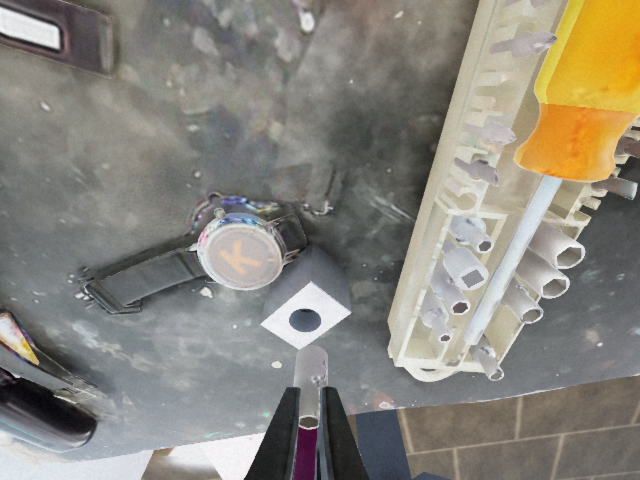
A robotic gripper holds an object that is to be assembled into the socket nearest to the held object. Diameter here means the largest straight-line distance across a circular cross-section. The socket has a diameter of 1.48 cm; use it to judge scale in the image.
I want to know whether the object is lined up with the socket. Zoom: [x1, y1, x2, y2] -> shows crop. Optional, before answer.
[230, 270, 410, 450]
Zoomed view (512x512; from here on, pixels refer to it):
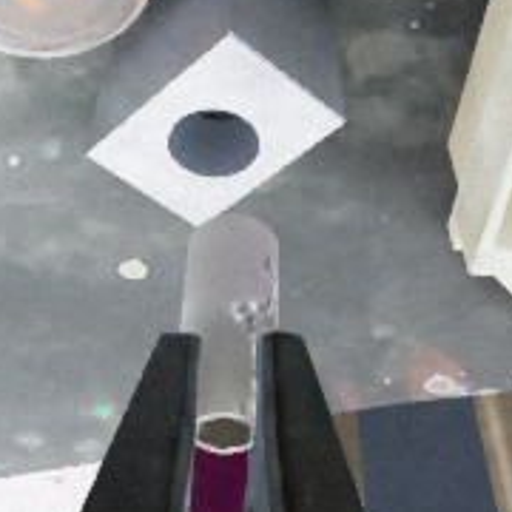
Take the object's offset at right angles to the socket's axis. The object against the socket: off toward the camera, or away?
toward the camera
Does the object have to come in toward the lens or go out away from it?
out
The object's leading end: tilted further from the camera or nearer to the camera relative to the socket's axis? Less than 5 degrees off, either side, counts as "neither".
neither
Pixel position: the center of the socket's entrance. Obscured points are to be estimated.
[213, 144]
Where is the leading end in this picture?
[233, 242]
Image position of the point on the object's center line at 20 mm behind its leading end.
[226, 388]
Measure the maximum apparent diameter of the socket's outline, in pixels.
93 px
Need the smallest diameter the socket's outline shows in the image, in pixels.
68 px
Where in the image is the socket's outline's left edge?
[167, 142]
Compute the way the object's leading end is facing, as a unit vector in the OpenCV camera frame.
[0.02, -0.48, 0.88]
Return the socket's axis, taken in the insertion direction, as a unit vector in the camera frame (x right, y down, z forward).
[0.01, -0.48, 0.87]
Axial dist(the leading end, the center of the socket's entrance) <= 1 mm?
no
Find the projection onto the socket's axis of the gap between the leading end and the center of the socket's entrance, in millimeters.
20.0 mm
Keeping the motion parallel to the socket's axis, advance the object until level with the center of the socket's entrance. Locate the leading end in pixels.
[237, 136]
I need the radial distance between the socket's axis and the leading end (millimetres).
4.3 mm
